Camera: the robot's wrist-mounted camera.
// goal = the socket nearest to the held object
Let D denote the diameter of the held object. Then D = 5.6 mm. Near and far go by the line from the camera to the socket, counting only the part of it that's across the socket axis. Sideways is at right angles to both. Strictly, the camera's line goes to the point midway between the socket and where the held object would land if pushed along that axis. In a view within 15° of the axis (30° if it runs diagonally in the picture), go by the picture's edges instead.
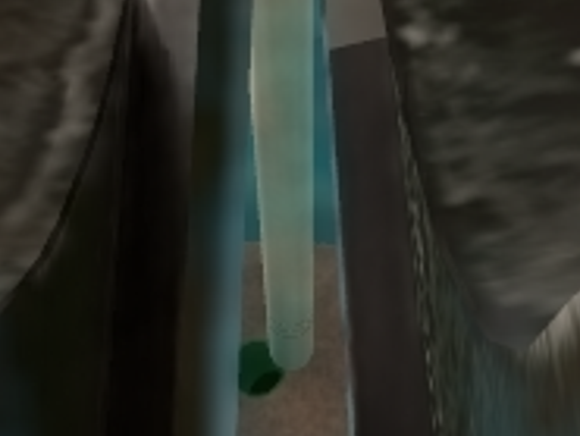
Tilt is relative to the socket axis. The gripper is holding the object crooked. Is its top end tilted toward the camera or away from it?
toward
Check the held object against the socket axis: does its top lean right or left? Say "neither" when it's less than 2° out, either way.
right
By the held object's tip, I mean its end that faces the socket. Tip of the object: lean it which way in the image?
Right
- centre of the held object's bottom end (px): (291, 349)
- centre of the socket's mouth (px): (256, 368)
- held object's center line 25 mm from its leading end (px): (289, 299)
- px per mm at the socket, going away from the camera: 7.5
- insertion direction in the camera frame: [0.14, 0.49, 0.86]
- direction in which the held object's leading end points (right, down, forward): [0.01, 0.47, 0.88]
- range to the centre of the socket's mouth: 30.7 cm
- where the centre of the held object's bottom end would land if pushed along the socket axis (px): (297, 361)
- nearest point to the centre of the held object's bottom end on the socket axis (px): (249, 356)
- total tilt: 7.8°
